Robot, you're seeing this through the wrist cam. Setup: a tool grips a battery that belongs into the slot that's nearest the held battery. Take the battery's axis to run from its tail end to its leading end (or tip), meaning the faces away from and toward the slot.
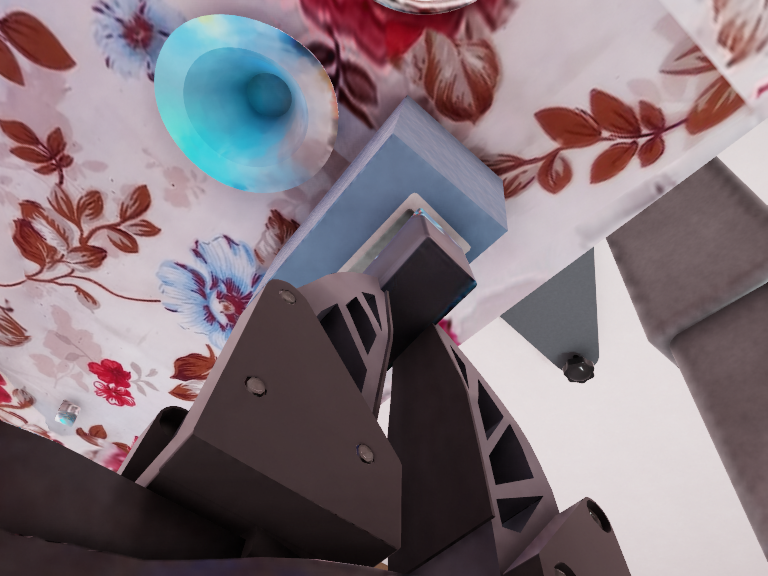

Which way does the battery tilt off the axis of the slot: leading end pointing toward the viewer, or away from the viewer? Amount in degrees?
Away, 12°

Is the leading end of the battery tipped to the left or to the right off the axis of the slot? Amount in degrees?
Left, 7°

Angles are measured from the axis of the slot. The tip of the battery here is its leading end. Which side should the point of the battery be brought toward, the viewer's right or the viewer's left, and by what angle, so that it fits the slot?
The viewer's right, 7°

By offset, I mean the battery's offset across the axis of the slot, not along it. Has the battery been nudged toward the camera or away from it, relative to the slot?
Toward it

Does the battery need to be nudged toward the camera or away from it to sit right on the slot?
Away from it
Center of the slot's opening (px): (388, 273)
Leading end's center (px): (395, 278)
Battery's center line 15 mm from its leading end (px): (398, 300)
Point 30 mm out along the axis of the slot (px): (373, 334)
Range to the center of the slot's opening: 16.6 cm
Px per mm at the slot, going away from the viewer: 2.5
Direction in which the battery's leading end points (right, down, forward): [-0.02, -0.42, 0.91]
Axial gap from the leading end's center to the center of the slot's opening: 9.3 mm
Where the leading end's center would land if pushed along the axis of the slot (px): (399, 262)
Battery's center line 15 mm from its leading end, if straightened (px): (389, 308)
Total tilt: 14°
